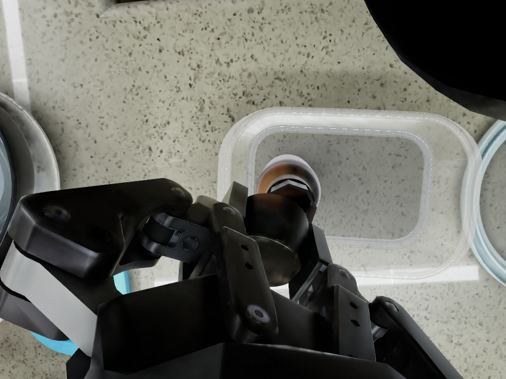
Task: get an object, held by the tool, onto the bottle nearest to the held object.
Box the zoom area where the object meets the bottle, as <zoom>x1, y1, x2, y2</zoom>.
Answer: <zoom>230, 170, 380, 320</zoom>
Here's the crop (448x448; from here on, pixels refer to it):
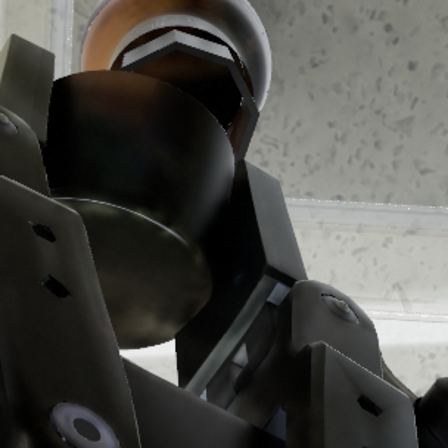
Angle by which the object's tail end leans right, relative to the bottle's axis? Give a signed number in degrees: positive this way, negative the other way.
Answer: -10
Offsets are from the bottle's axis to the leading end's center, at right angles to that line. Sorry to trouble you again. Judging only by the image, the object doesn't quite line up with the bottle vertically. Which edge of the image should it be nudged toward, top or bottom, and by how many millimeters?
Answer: Bottom, 1 mm
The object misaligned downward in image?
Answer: No
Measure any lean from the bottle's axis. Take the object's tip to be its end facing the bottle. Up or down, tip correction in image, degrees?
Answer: Down 33°
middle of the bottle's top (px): (180,119)
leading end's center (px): (124,152)
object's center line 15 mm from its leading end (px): (103,225)
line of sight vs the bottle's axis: 10 degrees
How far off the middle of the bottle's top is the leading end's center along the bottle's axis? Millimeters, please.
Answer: Hard to tell from nearly end-on: about 19 to 42 mm. A side view would settle it.
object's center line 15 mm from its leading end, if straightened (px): (120,173)
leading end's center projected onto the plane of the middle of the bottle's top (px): (130,111)
